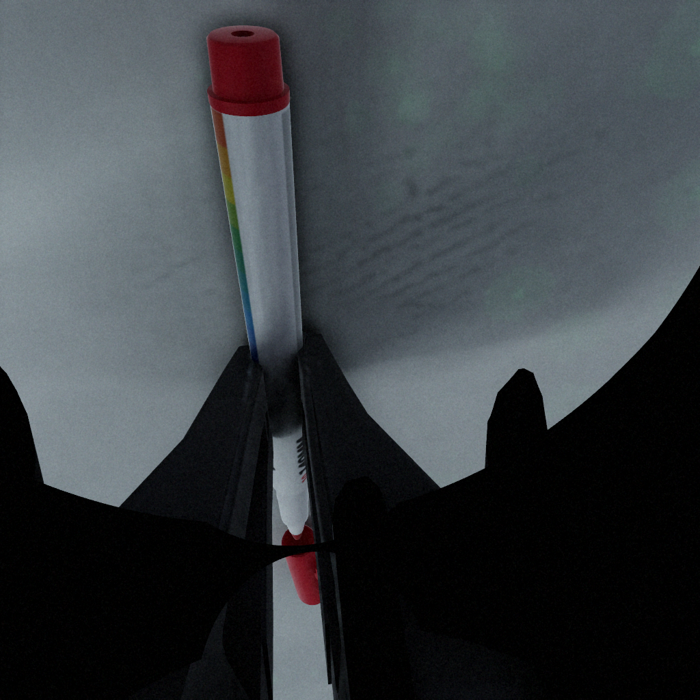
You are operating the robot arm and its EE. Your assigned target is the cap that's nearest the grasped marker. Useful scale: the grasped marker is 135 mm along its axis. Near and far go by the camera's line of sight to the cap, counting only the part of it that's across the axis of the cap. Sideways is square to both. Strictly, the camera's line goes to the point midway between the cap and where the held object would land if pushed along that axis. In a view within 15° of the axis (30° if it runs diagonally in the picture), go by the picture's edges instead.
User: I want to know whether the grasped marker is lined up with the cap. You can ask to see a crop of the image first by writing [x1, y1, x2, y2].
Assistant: [250, 480, 350, 580]
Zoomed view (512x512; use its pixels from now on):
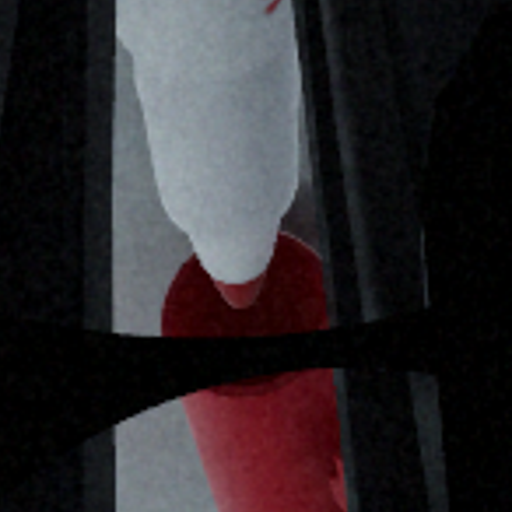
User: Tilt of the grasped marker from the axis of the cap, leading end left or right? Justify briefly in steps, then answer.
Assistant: Leading end at [241, 297]
30 mm back along its center line: [213, 44]
If it were straight, that would be at [159, 41]
The difference has a component of 50.7 px right
At about 19.59 px/mm, that's 50.7 / 19.59 = 2.6 mm
Its tail end leans asin(2.6 / 30) = 5° that way, so its leading end points left
Answer: Left
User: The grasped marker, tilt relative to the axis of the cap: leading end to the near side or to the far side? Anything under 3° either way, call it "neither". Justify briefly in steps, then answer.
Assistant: If it were straight, the grasped marker would be seen about 27° from end-on
It's seen about 25° from end-on
Its tail end leans 27 - 25 = 2° to the near side, so its leading end points to the far side
Answer: neither
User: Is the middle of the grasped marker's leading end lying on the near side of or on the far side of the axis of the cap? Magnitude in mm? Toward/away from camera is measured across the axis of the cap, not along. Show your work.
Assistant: Leading end at [241, 297], cap at [247, 310]
Gap along the axis ≈ 2.6 mm
Pushed straight in, it lands at [247, 316]
Its miss has a component of 5.4 px to the near side
Scale that way ≈ 15.42 px/mm
Offset = 5.4 / 15.42 = 0.4 mm
Answer: 0.4 mm to the near side
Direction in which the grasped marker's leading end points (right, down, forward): [-0.03, 0.71, 0.71]
